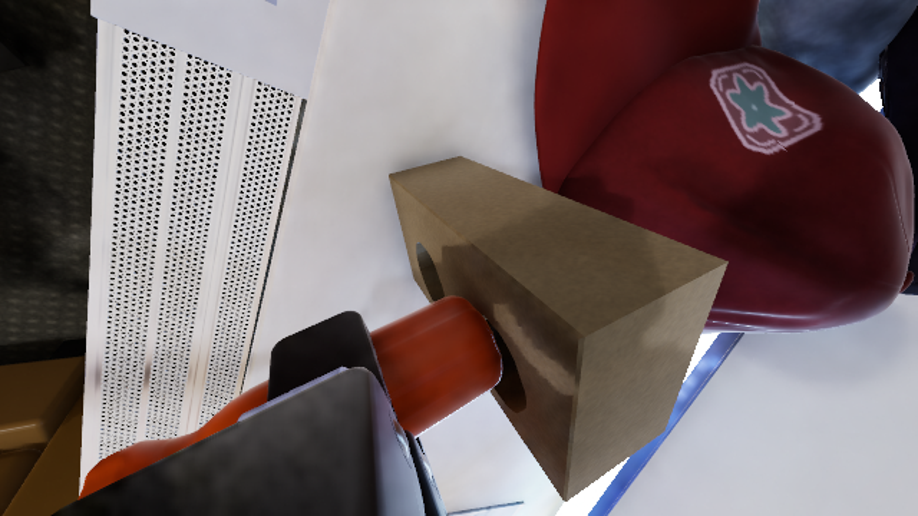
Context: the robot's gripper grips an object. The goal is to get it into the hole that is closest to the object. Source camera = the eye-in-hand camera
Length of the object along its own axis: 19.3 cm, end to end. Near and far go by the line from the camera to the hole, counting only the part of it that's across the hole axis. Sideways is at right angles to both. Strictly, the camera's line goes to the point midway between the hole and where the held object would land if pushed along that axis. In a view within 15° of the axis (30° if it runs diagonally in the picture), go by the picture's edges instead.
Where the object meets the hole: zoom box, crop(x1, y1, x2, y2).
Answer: crop(330, 220, 580, 470)
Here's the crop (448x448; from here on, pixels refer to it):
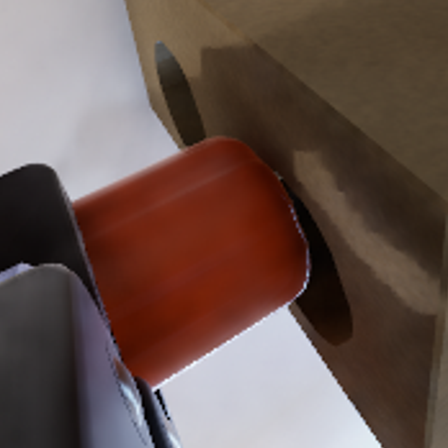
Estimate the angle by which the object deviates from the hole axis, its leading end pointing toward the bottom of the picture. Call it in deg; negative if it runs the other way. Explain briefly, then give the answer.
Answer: Leading end at [271, 207]
20 mm back along its center line: [161, 266]
If it were straight, that would be at [158, 258]
The difference has a component of 8.3 px toward the bottom of the picture
At about 6.68 px/mm, that's 8.3 / 6.68 = 1.2 mm
Its back end leans asin(1.2 / 20) = 3° that way, so its leading end points toward the top of the picture
=> -3
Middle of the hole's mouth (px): [295, 253]
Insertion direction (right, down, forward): [0.89, -0.33, 0.31]
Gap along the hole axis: 0.6 mm
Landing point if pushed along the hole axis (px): [274, 205]
